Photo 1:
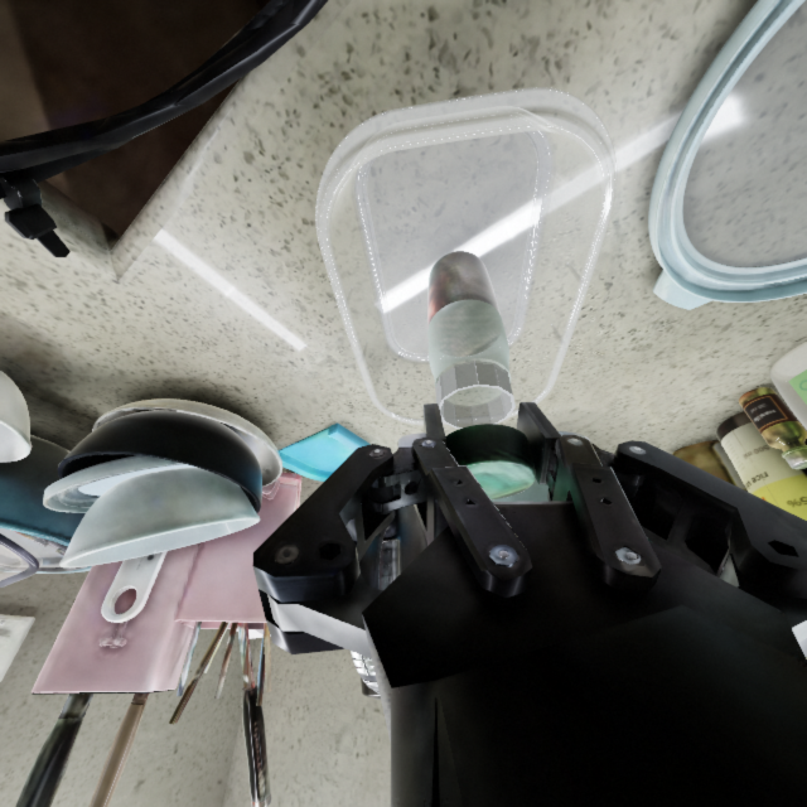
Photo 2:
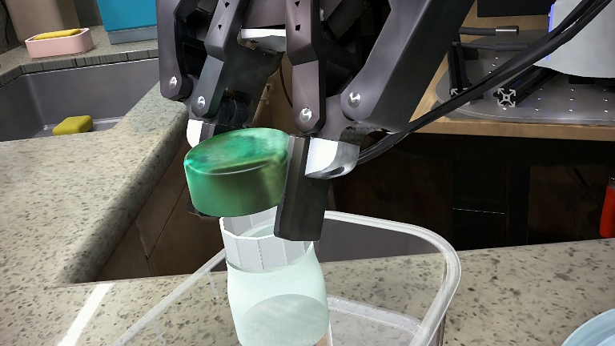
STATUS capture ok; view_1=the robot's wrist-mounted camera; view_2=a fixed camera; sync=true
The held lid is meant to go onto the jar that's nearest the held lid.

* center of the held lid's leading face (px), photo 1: [481, 448]
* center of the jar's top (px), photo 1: [475, 409]
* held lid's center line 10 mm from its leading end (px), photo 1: [484, 467]
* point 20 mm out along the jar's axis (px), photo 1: [481, 446]
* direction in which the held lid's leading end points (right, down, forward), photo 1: [0.01, -0.80, 0.60]
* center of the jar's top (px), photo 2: [263, 215]
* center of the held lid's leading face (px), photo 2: [246, 189]
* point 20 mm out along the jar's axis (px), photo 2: [255, 171]
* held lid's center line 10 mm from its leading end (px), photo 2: [241, 166]
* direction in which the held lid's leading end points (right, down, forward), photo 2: [0.13, 0.90, 0.42]
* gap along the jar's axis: 16.2 mm
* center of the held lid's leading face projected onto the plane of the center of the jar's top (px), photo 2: [253, 226]
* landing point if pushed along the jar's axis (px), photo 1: [477, 419]
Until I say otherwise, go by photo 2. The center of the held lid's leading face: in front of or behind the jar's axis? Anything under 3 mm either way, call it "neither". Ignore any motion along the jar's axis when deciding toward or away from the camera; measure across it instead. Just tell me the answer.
in front
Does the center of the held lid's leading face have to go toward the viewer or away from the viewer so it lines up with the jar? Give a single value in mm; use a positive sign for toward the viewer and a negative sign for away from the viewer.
-7.1
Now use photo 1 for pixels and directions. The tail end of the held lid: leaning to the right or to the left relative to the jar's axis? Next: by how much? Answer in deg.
0°
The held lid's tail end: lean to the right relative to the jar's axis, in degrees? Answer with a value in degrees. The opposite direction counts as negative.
0
